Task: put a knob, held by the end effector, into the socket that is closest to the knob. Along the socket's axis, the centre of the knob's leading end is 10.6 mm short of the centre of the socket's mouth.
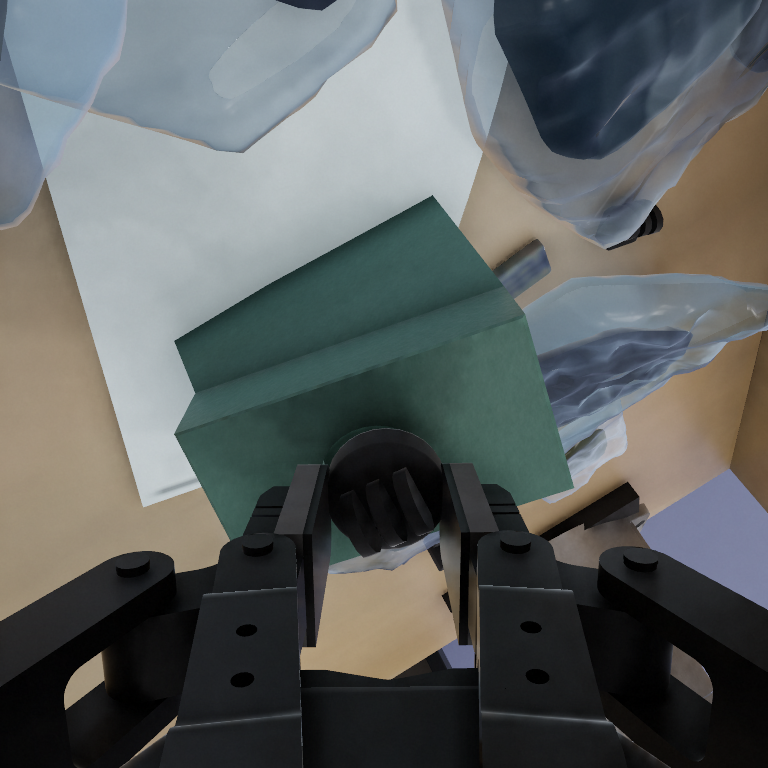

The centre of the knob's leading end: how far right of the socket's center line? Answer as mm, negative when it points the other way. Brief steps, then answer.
Leading end at (386, 479), socket at (377, 476)
Gap along the axis ≈ 10.6 mm
Pushed straight in, it lands at (384, 457)
Its miss has a component of 8.3 px right
Scale that way ≈ 4.08 px/mm
Offset = 8.3 / 4.08 = 2.0 mm
Answer: +2.0

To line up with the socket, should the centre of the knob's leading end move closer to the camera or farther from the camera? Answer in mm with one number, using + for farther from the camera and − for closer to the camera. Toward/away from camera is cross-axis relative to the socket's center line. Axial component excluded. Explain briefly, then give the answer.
Leading end at (386, 479), socket at (377, 476)
Gap along the axis ≈ 10.6 mm
Pushed straight in, it lands at (384, 457)
Its miss has a component of 18.4 px closer to the camera
Scale that way ≈ 3.58 px/mm
Offset = 18.4 / 3.58 = 5.1 mm
Answer: +5.1
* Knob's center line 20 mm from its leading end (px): (387, 529)
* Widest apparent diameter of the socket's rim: 112 px
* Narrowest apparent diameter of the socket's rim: 97 px
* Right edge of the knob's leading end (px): (444, 476)
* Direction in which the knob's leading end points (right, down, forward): [-0.01, -0.38, 0.92]
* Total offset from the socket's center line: 5.5 mm
